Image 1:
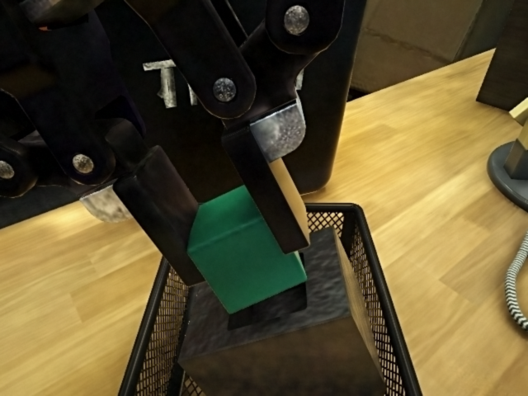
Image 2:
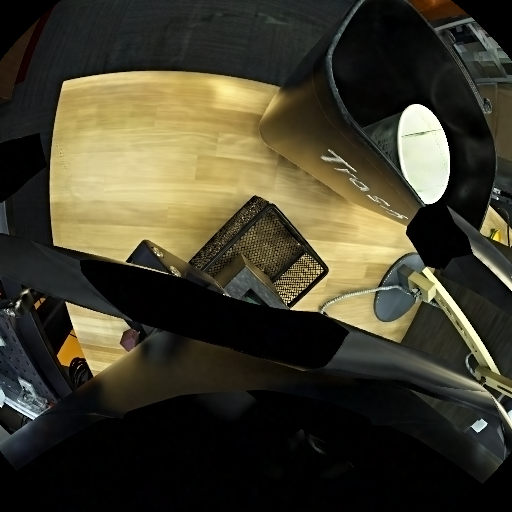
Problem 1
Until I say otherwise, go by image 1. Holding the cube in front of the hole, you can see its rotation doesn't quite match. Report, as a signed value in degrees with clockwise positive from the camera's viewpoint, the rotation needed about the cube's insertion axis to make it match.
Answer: +10.2 degrees

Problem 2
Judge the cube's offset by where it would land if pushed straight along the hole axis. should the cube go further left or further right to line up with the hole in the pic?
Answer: further left

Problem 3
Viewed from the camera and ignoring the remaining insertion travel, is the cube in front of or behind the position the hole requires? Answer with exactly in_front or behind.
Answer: in_front

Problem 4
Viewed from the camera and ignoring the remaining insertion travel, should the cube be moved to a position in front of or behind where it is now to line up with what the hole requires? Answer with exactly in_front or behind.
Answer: behind

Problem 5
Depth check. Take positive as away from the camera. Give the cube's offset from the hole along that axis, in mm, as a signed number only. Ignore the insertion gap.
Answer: -3.5
